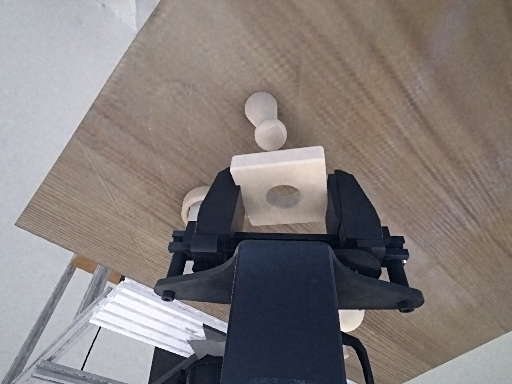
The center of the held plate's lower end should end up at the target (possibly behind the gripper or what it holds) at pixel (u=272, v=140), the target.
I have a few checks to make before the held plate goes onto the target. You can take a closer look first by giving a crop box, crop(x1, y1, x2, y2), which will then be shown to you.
crop(180, 110, 360, 290)
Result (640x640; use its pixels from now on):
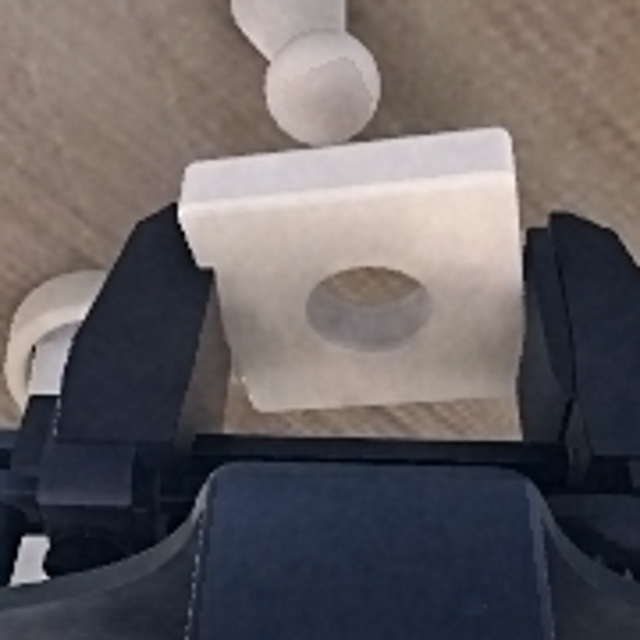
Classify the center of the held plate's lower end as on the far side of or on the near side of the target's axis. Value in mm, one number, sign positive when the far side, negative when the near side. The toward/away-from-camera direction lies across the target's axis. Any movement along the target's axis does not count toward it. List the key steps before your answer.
Leading end at [367, 259], target at [330, 110]
Gap along the axis ≈ 32.2 mm
Pushed straight on, it lands at [334, 161]
Its miss has a component of 49.5 px to the far side
Scale that way ≈ 5.31 px/mm
Offset = 49.5 / 5.31 = 9.3 mm
Final answer: 9.3
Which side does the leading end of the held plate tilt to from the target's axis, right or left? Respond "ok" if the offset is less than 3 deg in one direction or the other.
Right
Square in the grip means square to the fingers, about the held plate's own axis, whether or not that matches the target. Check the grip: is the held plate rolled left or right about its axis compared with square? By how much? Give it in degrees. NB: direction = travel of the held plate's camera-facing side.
9 deg left
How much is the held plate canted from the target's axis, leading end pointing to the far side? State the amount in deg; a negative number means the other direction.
-11
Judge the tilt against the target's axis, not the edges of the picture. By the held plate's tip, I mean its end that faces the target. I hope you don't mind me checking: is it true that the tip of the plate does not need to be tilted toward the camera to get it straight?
Yes
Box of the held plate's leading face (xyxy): [183, 117, 525, 366]
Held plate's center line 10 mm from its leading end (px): [367, 310]
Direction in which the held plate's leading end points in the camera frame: [0.07, -0.74, 0.66]
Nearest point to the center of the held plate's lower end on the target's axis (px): [364, 202]
